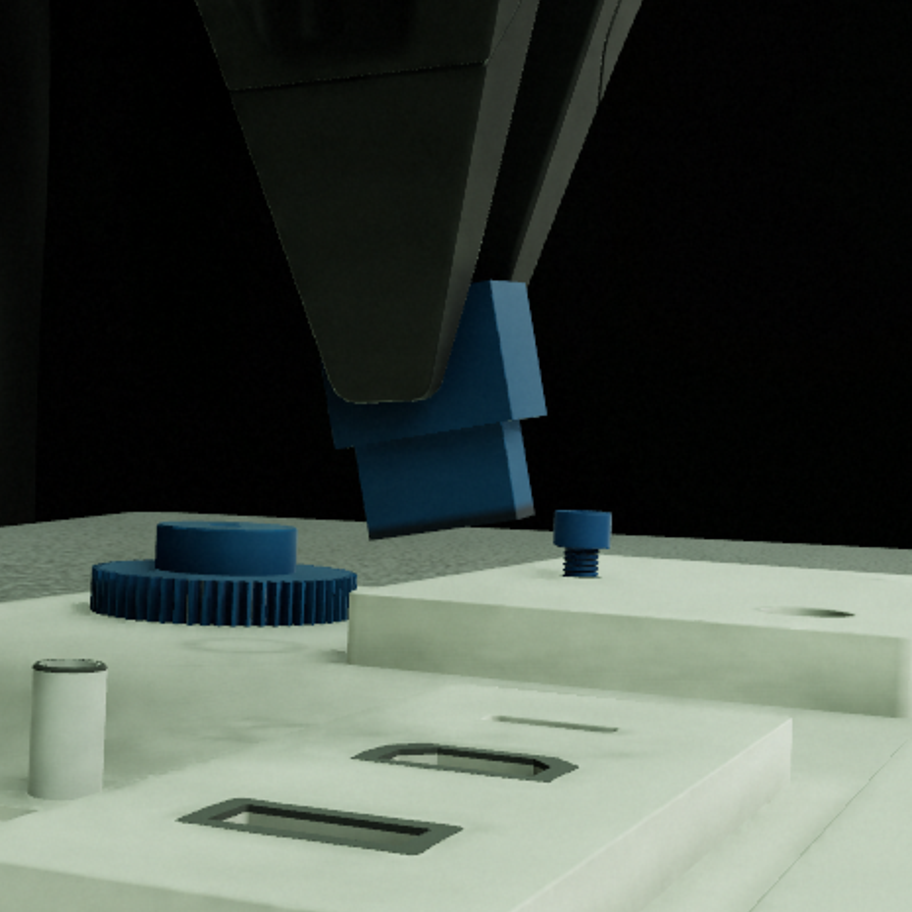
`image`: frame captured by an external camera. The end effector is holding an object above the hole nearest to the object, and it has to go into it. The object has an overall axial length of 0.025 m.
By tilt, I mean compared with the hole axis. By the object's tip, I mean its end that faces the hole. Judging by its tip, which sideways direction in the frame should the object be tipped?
Left

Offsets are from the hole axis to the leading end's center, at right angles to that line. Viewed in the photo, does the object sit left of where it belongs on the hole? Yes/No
Yes

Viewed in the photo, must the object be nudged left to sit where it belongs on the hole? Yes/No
No

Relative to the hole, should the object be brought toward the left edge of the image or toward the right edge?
It should be brought toward the right edge.
